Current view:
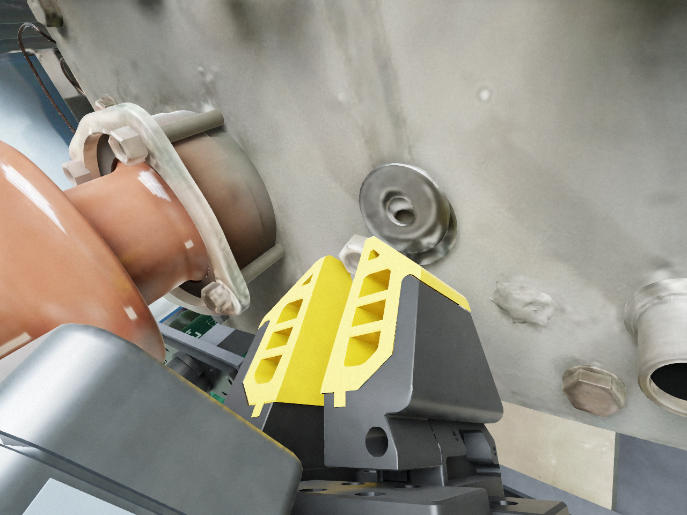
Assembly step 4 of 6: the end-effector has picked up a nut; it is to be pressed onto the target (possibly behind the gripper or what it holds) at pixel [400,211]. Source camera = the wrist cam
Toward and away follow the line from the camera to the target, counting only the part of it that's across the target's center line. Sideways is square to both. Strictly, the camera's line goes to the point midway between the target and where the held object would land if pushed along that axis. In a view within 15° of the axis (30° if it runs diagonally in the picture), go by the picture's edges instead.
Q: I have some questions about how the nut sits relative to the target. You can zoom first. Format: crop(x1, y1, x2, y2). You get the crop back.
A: crop(340, 130, 510, 300)
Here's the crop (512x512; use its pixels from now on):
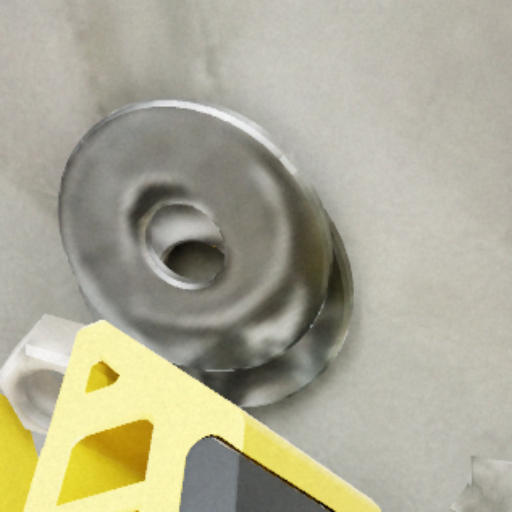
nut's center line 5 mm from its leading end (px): (60, 388)
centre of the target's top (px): (182, 246)
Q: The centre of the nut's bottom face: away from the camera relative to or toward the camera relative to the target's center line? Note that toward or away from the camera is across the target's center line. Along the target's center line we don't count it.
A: away
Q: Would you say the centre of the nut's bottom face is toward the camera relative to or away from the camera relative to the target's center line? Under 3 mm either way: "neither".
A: away
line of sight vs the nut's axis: 45°
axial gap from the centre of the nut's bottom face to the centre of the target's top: 0.026 m
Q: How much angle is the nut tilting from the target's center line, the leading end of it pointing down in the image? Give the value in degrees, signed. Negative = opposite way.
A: -10
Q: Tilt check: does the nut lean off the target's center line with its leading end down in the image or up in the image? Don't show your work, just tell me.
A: up
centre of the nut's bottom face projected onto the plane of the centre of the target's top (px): (160, 278)
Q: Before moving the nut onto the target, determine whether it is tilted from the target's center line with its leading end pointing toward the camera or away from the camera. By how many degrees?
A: away, 2°
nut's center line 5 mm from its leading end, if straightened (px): (54, 384)
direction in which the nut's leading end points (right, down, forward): [0.40, -0.63, 0.67]
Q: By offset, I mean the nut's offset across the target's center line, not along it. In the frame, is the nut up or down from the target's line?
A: It's down from the line in the frame.
